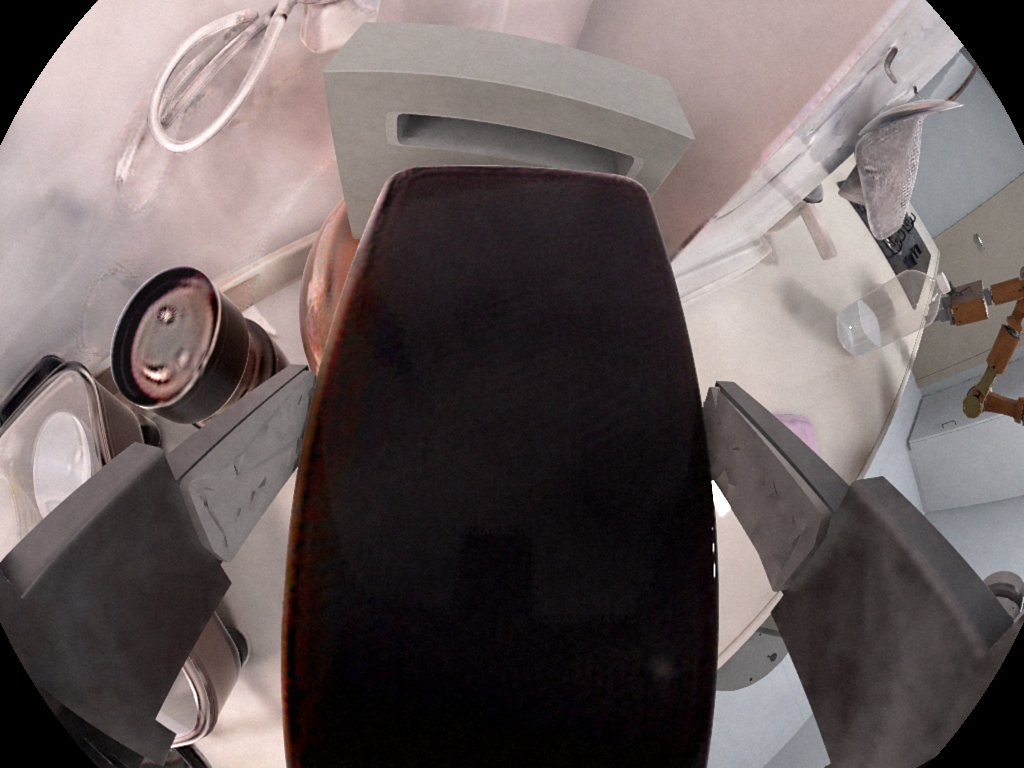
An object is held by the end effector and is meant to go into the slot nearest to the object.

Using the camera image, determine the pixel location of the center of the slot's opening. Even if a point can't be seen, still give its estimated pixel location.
(517, 144)

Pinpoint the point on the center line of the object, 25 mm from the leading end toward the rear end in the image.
(513, 228)

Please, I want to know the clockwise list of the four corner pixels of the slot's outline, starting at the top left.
(396, 112), (637, 157), (621, 183), (396, 144)

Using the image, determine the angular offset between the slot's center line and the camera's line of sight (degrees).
38

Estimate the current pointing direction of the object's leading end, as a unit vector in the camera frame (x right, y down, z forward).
[0.03, -0.90, 0.43]

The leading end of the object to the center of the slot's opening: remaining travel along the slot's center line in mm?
19.6 mm

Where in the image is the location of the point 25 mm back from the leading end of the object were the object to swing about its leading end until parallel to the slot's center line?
(512, 237)

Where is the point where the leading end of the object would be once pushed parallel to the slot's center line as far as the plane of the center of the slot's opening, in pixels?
(518, 138)

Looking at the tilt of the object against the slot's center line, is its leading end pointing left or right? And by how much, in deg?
0 deg

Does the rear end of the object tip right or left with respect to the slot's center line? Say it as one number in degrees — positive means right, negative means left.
0

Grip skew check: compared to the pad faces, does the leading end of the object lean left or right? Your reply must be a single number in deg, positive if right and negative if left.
-1

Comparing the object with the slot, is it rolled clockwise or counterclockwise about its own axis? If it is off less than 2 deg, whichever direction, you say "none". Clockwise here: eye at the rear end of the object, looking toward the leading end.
Counterclockwise

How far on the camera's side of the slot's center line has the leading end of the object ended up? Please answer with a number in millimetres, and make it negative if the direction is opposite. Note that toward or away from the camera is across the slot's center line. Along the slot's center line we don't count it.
2.6

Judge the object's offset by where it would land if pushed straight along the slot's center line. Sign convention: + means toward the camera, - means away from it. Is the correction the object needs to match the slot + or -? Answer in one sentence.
The correction is -.

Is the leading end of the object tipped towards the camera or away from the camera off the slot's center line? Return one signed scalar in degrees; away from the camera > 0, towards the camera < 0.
9

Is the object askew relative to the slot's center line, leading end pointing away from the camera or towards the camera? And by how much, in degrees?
9 deg away
